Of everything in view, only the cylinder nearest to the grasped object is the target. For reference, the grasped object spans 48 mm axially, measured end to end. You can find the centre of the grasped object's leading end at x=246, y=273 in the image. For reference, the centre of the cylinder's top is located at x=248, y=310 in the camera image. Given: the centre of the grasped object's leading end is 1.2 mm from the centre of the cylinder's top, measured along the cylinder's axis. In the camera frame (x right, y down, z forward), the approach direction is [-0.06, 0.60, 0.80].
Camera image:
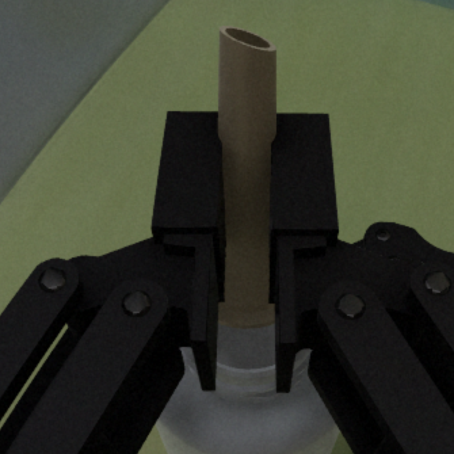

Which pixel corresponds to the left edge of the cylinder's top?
x=177, y=309
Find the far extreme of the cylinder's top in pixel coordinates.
x=249, y=252
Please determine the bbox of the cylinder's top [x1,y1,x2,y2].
[177, 252, 319, 375]
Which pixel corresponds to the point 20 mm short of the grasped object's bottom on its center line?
x=246, y=193
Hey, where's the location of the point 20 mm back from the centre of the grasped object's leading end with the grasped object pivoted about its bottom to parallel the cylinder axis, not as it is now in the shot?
x=247, y=197
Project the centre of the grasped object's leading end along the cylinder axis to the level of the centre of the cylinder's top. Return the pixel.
x=246, y=277
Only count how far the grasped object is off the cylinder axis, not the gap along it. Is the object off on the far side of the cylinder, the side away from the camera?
Yes
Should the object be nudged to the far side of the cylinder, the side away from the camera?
No
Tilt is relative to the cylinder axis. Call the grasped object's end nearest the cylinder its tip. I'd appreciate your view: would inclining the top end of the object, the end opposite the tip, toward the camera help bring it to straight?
Yes
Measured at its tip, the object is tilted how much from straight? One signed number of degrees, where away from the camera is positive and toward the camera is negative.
-2°
